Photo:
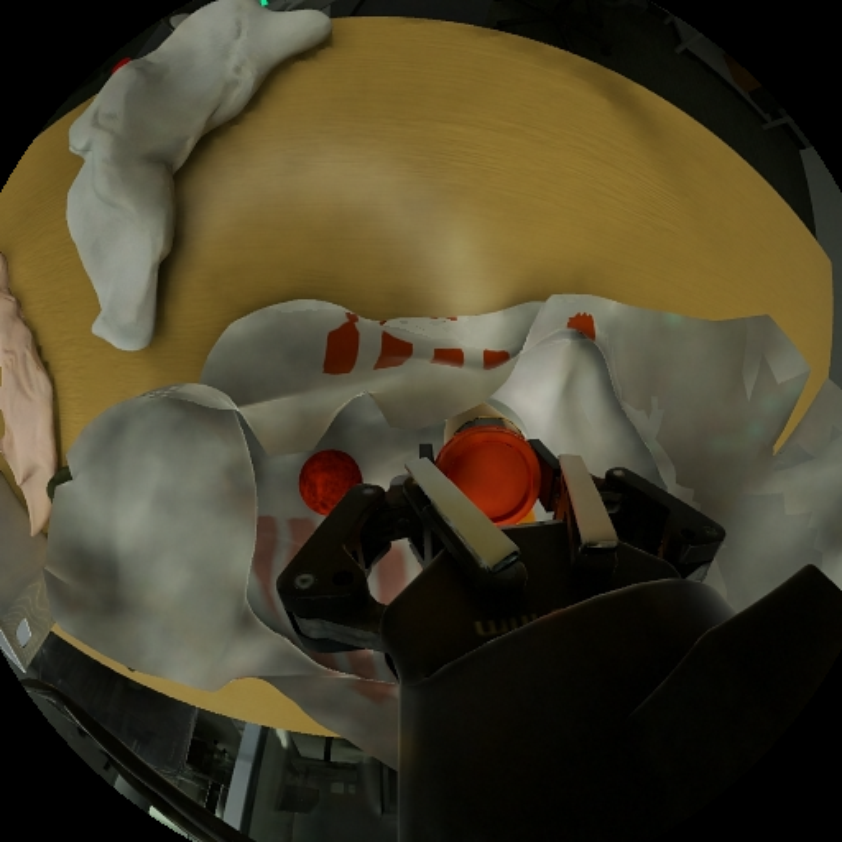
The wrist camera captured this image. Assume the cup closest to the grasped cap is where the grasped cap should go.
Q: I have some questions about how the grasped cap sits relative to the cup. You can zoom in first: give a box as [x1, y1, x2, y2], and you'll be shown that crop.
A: [350, 360, 570, 580]
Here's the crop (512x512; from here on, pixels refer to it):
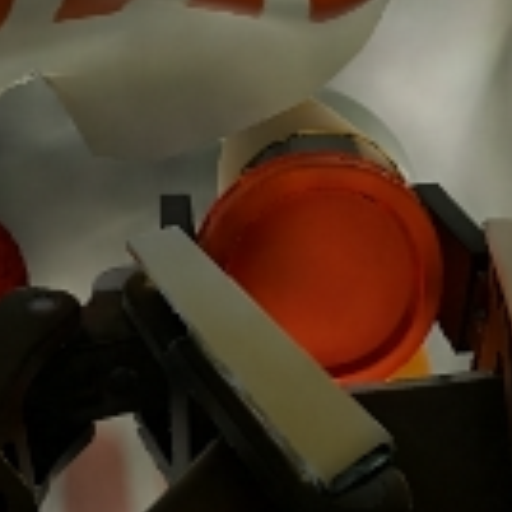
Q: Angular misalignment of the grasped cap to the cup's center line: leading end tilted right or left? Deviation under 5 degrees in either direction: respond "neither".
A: neither
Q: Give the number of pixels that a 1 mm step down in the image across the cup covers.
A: 4.1
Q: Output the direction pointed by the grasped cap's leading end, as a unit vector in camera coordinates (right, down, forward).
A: [-0.04, -0.14, 0.99]
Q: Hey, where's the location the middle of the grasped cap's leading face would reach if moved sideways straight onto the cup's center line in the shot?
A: (348, 263)
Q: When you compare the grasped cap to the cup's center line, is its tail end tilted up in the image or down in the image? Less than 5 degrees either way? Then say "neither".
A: Up
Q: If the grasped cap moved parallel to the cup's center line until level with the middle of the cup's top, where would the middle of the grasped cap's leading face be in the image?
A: (291, 235)
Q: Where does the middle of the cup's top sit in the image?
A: (319, 223)
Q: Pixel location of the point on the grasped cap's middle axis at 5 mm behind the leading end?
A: (322, 284)
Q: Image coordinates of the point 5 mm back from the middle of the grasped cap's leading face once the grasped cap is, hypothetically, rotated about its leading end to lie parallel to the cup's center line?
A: (323, 287)
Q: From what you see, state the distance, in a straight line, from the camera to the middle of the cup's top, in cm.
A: 17.8 cm
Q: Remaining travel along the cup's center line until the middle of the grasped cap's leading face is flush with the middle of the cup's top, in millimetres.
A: 22 mm
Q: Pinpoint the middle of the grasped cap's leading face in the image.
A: (317, 277)
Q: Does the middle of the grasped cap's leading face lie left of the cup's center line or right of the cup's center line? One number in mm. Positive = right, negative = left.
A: -7
